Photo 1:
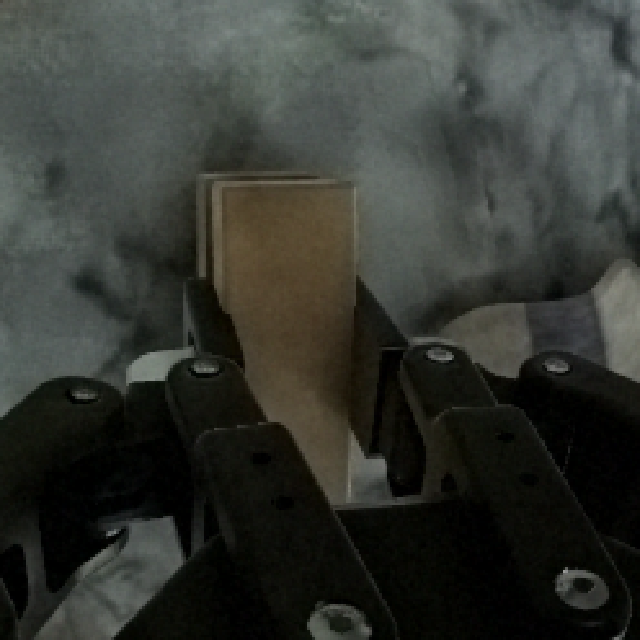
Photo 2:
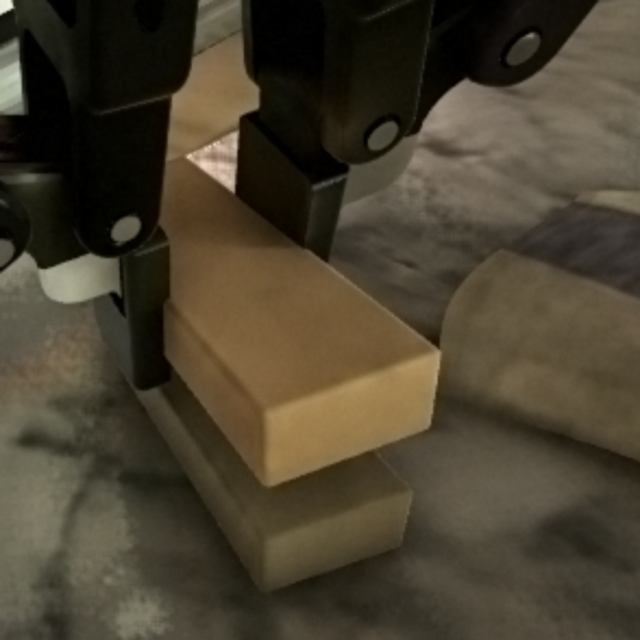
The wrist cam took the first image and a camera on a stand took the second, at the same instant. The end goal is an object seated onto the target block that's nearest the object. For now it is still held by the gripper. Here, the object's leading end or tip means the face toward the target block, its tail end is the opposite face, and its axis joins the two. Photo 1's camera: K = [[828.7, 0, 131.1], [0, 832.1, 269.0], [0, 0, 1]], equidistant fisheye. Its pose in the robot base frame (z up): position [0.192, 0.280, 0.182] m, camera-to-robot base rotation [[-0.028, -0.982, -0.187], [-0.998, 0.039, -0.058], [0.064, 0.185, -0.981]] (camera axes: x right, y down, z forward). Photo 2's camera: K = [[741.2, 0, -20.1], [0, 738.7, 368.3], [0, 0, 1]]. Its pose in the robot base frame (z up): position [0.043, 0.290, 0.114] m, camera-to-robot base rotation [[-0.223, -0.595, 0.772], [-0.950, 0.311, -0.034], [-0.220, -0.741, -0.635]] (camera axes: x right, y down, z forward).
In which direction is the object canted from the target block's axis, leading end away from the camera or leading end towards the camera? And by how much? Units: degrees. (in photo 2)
1° towards
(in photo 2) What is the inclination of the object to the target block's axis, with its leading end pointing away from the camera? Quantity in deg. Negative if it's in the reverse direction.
-1
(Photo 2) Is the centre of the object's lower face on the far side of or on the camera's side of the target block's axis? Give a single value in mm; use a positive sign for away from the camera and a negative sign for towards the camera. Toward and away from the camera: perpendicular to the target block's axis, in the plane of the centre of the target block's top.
-0.5
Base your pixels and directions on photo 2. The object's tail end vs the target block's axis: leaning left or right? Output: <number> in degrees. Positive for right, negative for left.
-3
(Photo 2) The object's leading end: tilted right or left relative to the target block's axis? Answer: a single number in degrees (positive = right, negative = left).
3
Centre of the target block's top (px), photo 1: (264, 350)
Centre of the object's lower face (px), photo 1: (275, 369)
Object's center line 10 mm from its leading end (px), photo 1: (286, 383)
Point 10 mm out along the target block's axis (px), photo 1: (275, 364)
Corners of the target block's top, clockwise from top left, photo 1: (205, 176), (323, 173), (314, 502), (206, 511)
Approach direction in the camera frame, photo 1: [-0.06, -0.19, 0.98]
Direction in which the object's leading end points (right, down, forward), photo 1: [-0.03, -0.15, 0.99]
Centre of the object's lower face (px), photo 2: (219, 321)
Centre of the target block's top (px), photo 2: (222, 370)
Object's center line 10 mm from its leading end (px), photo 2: (216, 275)
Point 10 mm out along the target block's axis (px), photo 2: (221, 329)
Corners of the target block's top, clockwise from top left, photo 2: (92, 289), (196, 255), (418, 491), (262, 544)
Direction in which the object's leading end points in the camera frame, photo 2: [0.26, 0.75, 0.61]
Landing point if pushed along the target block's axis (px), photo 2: (220, 371)
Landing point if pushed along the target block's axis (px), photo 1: (262, 352)
